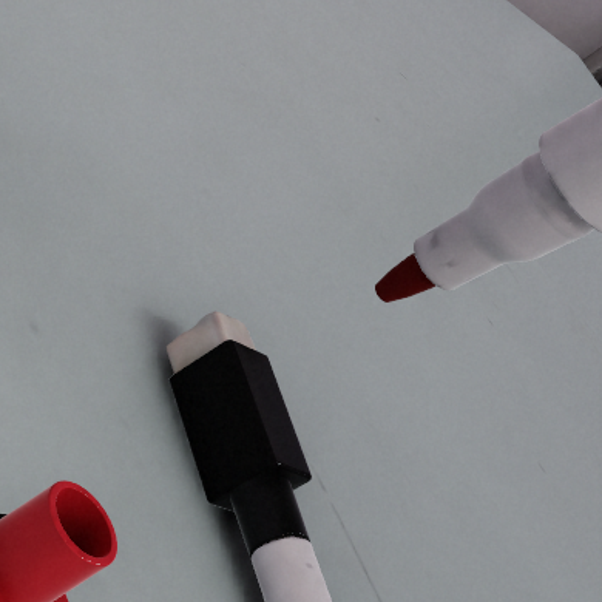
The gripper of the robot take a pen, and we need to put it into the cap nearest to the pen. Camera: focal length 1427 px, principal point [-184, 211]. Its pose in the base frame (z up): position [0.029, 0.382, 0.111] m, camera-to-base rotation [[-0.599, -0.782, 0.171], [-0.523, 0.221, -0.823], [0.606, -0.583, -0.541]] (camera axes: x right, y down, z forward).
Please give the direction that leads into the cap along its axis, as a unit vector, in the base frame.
[0.00, 0.00, -1.00]

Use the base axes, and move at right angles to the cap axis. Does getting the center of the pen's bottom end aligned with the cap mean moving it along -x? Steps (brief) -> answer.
Move toward the bottom of the picture ≈ 2.2 mm, along [-0.99, 0.12, 0.00]
Move to the far side ≈ 0.3 mm, along [-0.12, -0.99, 0.00]
x: 2.2 × -0.99 + 0.3 × -0.12 = -2.2 mm
Final answer: yes

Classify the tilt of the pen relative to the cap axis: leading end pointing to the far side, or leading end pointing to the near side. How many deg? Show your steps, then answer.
If it were straight, the pen would be seen about 72° from end-on
It's seen about 64° from end-on
Its back end leans 72 - 64 = 8° to the near side, so its leading end points to the far side
Final answer: 8° to the far side

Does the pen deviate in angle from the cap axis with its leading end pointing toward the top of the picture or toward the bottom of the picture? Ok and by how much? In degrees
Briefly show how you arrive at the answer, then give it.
Leading end at [380, 294]
10 mm back along its center line: [484, 236]
If it were straight, that would be at [483, 225]
The difference has a component of 9.8 px toward the bottom of the picture
At about 13.13 px/mm, that's 9.8 / 13.13 = 0.7 mm
Its back end leans asin(0.7 / 10) = 4° that way, so its leading end points toward the top of the picture
Final answer: 4° up
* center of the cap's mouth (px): [84, 522]
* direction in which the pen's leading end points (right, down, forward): [-0.56, 0.50, 0.67]
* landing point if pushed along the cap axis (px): [69, 503]
